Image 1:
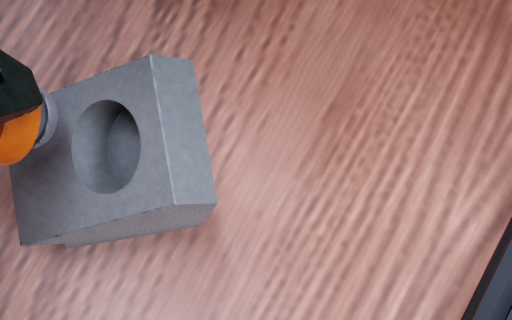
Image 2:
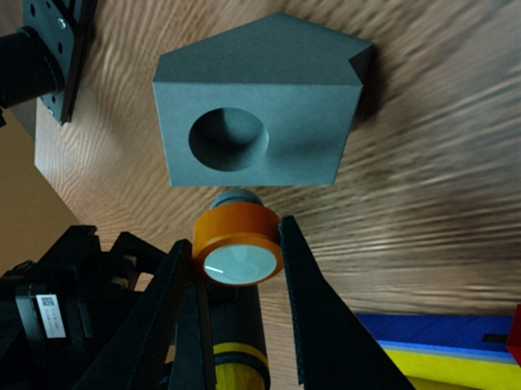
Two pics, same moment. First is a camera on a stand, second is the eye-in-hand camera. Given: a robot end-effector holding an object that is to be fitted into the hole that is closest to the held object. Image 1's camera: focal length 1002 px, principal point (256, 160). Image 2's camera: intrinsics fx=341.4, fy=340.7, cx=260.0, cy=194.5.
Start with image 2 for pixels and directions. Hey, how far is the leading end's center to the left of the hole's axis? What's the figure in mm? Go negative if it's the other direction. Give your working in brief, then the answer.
Leading end at (237, 204), hole at (228, 142)
Gap along the axis ≈ 26.1 mm
Pushed straight in, it lands at (235, 160)
Its miss has a component of 5.7 px to the right
Scale that way ≈ 2.33 px/mm
Offset = 5.7 / 2.33 = 2.4 mm
Answer: -2.4

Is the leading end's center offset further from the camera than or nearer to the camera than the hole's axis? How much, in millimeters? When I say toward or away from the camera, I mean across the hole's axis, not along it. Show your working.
Image 2: leading end at (237, 204), hole at (228, 142)
Image 1: leading end at (39, 117), hole at (105, 147)
Let g be the gap along the axis, d the offset away from image 2's camera, and s the offset to the right in image 2
s ≈ 2.4 mm
In image 2 it looks 23.8 mm out along the axis: 0.6 g + 0.8 d - 0.01 s = 23.8
In image 1 it looks -9.0 mm across the axis (down is positive): -0.96 d + 0.29 s = -9.0
Solving: g = 26.2 mm, d = 10.1 mm
Answer: Further, 10.1 mm
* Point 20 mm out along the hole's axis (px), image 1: (63, 145)
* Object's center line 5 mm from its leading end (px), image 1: (27, 116)
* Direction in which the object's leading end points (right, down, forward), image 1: [0.59, 0.02, 0.81]
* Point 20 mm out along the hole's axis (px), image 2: (229, 174)
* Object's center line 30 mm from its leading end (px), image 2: (241, 271)
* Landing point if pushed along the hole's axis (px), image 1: (95, 121)

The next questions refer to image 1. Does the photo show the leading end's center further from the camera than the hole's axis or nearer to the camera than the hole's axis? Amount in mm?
Further, 5.4 mm

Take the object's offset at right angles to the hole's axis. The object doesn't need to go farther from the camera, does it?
No, it doesn't.

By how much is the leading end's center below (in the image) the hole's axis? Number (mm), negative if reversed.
-8.9
